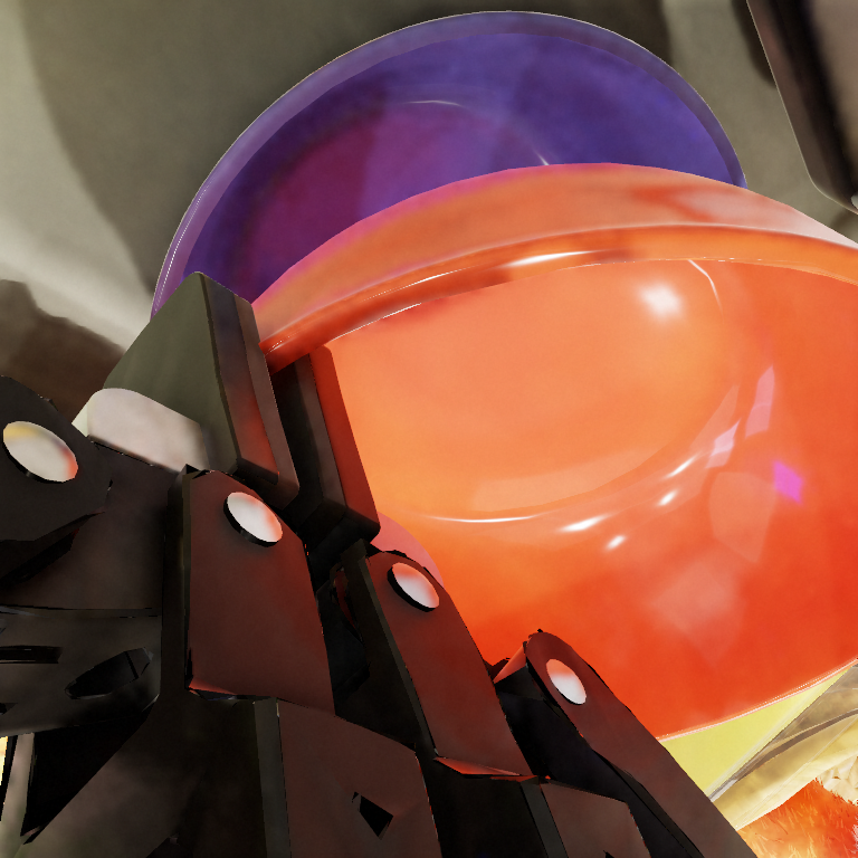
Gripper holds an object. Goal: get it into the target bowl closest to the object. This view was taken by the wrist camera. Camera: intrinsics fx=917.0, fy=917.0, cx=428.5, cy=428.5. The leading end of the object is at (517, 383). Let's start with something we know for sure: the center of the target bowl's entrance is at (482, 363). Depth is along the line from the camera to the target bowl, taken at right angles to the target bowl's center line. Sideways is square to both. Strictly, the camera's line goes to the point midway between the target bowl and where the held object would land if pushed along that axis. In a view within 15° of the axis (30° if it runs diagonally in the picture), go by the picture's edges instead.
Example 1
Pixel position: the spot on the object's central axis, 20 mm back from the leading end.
(535, 463)

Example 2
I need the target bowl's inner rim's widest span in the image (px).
626

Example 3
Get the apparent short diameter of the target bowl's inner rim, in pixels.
513

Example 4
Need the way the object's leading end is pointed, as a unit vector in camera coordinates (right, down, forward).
[-0.10, -0.75, 0.66]

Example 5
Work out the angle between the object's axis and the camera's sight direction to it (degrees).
47

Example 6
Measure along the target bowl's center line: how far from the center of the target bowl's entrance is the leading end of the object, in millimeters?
23.3 mm

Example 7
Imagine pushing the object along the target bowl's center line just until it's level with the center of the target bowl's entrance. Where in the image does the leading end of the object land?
(472, 333)

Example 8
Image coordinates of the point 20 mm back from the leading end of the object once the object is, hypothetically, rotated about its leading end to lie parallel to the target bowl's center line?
(564, 435)

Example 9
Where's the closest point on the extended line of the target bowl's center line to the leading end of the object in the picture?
(526, 415)

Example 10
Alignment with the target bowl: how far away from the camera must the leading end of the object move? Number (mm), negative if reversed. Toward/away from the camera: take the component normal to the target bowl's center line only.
7.6

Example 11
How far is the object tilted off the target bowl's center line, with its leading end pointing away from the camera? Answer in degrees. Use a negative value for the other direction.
-5

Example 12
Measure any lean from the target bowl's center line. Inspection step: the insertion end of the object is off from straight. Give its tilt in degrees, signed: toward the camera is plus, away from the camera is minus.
5°

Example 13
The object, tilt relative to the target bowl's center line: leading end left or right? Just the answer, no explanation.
right

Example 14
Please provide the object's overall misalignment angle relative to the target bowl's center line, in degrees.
21
